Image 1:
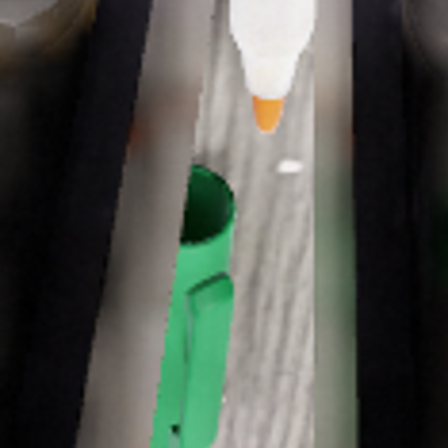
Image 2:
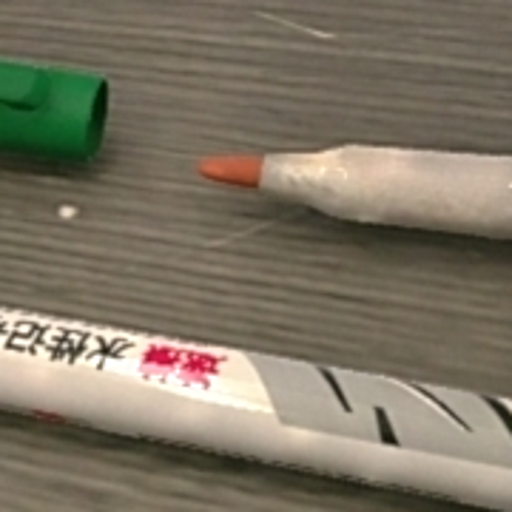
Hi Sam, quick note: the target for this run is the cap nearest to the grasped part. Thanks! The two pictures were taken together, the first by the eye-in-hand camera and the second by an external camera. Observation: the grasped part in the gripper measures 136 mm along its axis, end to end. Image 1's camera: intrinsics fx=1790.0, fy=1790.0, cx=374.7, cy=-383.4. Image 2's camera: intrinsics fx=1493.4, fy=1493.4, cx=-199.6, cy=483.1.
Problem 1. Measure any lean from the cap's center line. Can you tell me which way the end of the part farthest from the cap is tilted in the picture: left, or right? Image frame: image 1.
Left
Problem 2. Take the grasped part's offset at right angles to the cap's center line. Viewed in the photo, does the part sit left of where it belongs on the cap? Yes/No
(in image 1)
No
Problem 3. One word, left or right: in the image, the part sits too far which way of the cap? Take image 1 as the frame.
right
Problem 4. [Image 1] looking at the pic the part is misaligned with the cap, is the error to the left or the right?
to the right
